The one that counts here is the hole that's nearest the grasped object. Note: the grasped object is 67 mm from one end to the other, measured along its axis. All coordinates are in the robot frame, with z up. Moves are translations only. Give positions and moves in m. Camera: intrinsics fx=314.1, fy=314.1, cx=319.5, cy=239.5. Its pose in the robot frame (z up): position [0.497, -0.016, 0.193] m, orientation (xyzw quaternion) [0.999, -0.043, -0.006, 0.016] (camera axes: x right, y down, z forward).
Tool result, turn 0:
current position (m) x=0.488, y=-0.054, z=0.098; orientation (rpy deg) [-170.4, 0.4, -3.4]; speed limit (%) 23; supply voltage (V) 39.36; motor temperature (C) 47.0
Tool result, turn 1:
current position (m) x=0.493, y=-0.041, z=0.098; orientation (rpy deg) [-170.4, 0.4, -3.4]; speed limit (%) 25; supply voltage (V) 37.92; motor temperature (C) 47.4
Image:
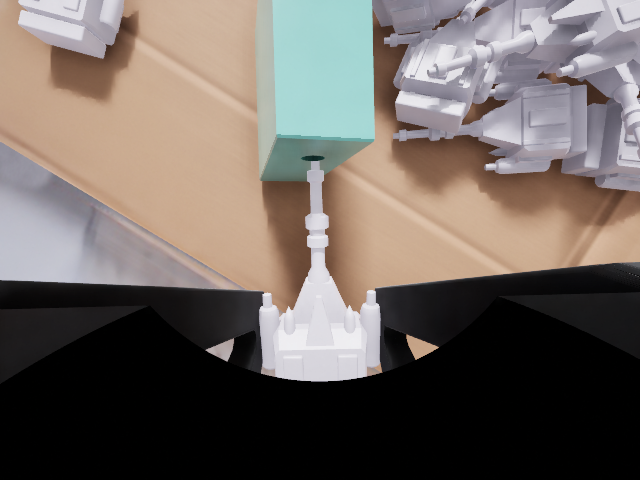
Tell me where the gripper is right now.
x=0.493, y=-0.041, z=0.098

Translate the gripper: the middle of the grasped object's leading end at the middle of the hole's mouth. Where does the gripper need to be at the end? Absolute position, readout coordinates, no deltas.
x=0.492, y=-0.039, z=0.092

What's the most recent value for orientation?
[-170.4, 0.4, -3.4]
